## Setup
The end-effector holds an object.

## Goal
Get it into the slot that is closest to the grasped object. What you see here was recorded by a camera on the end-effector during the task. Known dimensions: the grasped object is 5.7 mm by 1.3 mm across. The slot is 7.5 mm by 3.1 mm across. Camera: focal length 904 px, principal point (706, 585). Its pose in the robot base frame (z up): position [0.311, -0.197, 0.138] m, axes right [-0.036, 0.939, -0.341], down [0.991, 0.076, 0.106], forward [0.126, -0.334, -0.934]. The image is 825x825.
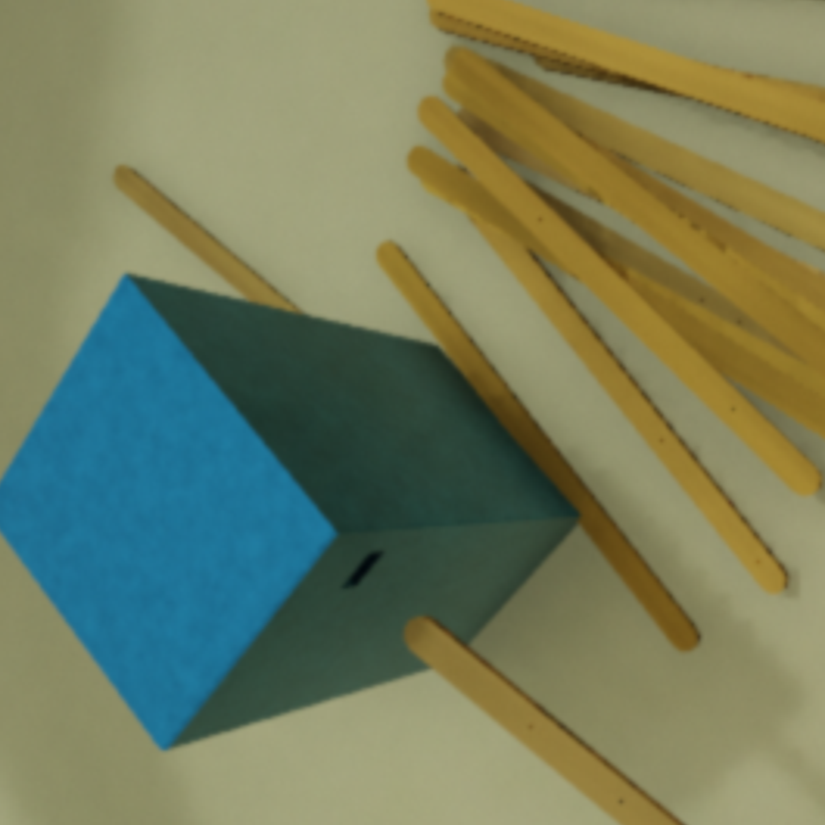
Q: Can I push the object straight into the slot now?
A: Not yet. Tilt the object's rear end 10.5 degrees left, pivoting on its leading end. Turn it 4.1 degrees counterclockwise, as seen from its rear end. Shift the object 4.1 mm towards the camera. Then push it straight in.

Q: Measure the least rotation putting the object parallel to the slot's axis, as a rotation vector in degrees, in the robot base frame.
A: [5, -4, -8]

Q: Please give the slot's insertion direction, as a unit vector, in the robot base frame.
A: [-0.69, -0.73, 0.00]
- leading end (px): (409, 623)
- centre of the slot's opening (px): (362, 570)
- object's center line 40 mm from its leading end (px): (619, 797)
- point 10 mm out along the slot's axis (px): (404, 621)
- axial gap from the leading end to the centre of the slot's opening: 9.2 mm
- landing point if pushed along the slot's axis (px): (371, 577)
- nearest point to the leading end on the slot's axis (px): (401, 617)
